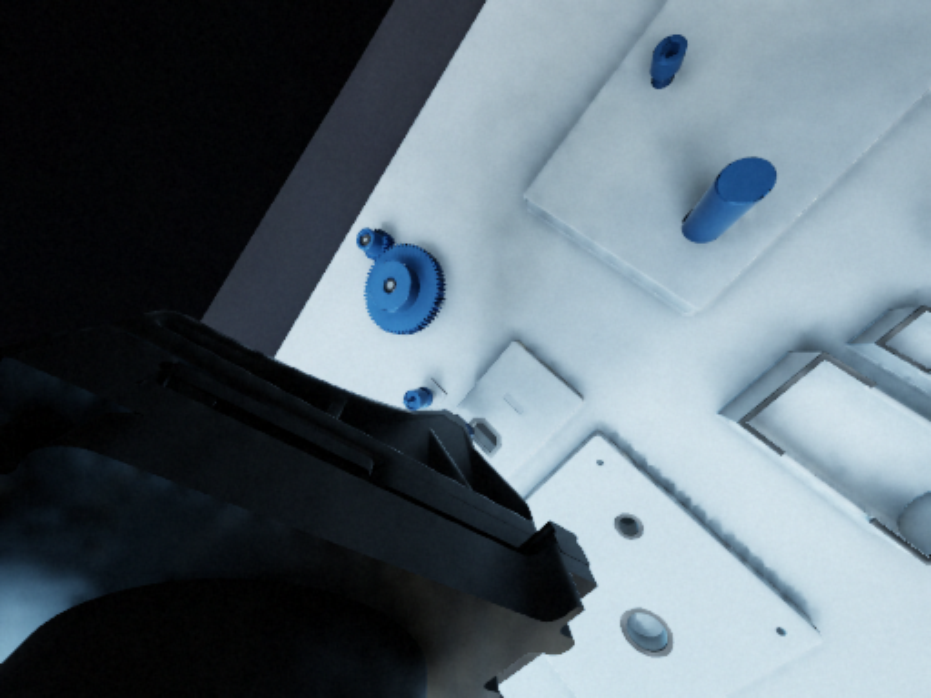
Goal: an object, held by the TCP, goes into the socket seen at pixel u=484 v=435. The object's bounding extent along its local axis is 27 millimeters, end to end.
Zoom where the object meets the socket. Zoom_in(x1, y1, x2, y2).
zoom_in(380, 310, 570, 500)
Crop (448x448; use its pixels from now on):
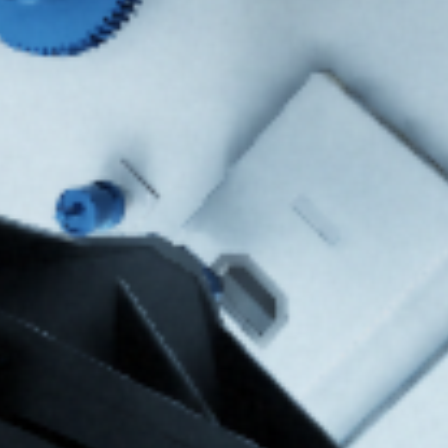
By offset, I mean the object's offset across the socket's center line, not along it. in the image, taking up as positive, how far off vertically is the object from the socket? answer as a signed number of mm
+7.5 mm
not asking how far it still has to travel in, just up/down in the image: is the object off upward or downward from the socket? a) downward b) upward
b
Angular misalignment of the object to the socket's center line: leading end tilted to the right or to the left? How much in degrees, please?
Can't tell exactly from this view: probably between 29 degrees left and 8 degrees right. A closer look or another angle would help.
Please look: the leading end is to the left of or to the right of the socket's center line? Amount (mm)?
Left, 9.3 mm
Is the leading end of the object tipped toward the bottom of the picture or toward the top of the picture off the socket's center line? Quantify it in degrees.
Unclear from this view: somewhere between 25 degrees up and 12 degrees down. I'd look again from closer, or from another side.
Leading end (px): (193, 273)
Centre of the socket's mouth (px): (247, 295)
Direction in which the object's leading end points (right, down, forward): [0.42, 0.07, 0.91]
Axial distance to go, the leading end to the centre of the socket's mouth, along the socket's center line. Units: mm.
Can't tell exactly at this size: roughly 10 to 29 mm. A closer look would settle it.
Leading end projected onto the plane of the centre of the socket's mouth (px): (213, 262)
